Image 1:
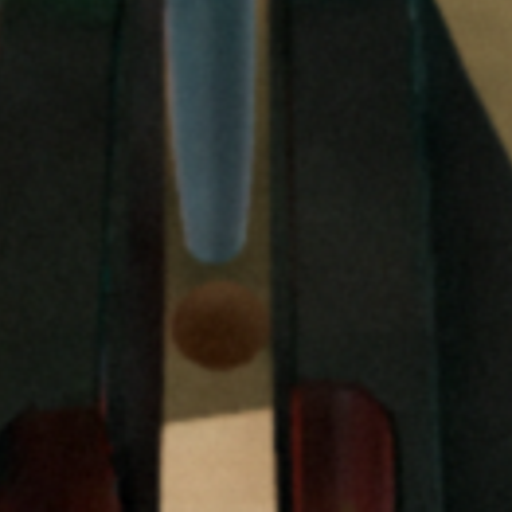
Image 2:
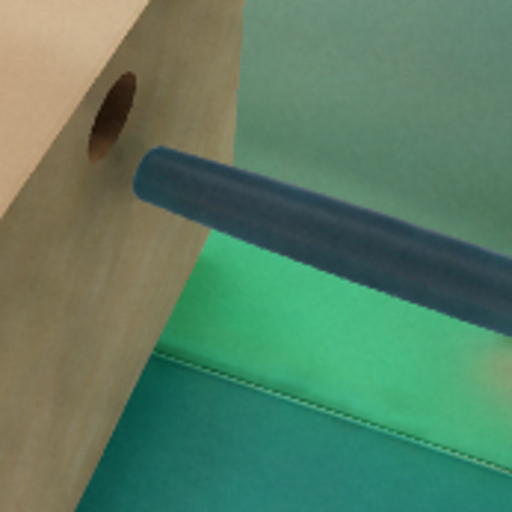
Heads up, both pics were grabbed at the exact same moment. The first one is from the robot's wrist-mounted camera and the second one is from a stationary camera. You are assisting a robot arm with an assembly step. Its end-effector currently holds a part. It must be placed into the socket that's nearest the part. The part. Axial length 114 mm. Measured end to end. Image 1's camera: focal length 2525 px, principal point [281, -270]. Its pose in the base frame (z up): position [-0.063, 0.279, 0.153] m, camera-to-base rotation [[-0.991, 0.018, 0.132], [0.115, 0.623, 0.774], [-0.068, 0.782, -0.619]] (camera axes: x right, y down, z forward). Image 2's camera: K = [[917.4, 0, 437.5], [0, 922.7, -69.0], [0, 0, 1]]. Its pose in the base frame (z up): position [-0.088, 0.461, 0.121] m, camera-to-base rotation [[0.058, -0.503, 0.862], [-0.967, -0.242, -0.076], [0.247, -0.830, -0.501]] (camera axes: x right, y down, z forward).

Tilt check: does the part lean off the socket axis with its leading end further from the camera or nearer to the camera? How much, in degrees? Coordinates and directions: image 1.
1 degree nearer
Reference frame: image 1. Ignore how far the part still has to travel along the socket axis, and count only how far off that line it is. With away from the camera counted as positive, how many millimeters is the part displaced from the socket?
6.4 mm
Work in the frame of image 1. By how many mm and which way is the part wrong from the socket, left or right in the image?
0.7 mm left
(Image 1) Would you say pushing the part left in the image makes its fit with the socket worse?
Yes
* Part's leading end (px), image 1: [215, 243]
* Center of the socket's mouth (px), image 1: [220, 325]
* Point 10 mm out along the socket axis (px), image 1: [221, 273]
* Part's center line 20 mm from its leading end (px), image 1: [212, 125]
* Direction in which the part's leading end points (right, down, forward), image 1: [-0.01, 0.63, 0.77]
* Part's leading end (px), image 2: [139, 168]
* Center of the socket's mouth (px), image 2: [112, 116]
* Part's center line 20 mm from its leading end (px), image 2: [342, 238]
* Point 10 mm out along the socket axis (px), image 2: [217, 153]
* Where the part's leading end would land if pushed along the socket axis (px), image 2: [113, 159]
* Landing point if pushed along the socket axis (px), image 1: [214, 257]
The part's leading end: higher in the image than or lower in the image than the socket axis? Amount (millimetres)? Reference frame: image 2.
3.5 mm lower
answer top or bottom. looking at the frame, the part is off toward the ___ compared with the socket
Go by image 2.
bottom
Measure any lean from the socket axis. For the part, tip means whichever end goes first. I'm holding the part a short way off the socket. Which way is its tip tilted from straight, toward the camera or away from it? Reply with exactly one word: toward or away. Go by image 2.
toward
